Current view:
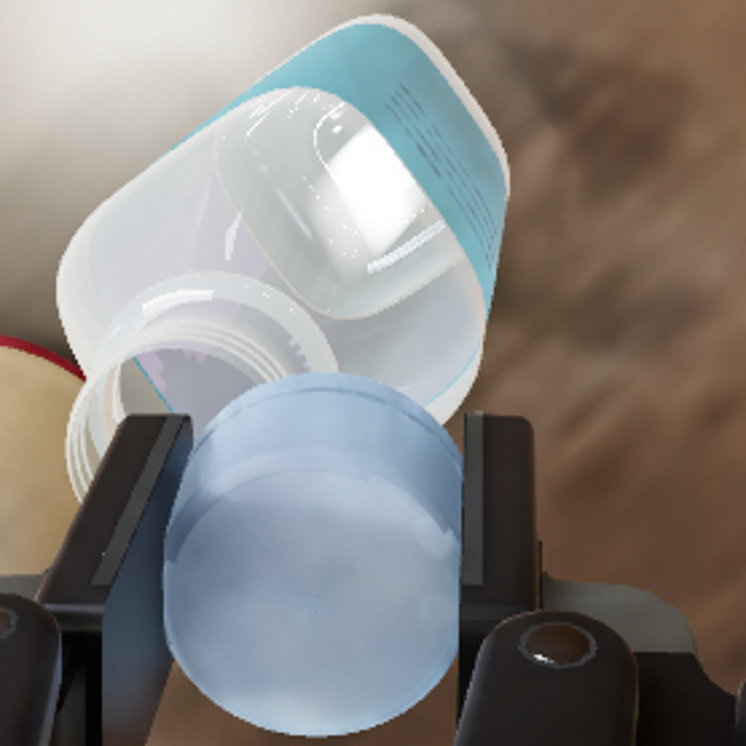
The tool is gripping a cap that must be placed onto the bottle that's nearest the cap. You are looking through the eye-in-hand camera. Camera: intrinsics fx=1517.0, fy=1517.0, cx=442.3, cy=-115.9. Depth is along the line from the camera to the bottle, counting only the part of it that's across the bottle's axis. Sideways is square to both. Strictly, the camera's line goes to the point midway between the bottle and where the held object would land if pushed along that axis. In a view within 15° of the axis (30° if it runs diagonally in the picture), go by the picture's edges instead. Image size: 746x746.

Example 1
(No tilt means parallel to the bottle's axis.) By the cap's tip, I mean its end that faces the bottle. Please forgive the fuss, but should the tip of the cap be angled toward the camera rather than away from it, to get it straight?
No
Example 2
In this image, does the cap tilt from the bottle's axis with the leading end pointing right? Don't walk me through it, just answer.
No
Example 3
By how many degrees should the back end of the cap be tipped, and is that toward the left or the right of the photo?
7°, toward the left.
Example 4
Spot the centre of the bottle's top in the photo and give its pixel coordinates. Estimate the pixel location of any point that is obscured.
[179, 456]
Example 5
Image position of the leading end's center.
[326, 506]
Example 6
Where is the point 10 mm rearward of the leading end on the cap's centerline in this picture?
[317, 564]
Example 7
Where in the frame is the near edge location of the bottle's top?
[230, 352]
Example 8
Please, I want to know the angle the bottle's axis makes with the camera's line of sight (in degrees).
27
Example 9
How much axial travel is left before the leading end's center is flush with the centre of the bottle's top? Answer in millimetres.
10 mm
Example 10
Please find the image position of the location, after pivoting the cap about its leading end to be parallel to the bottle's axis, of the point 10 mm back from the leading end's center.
[310, 552]
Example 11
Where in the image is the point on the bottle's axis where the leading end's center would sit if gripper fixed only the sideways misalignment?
[153, 497]
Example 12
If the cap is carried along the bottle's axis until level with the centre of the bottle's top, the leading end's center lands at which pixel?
[342, 464]
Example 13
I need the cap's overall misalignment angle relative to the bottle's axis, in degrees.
8
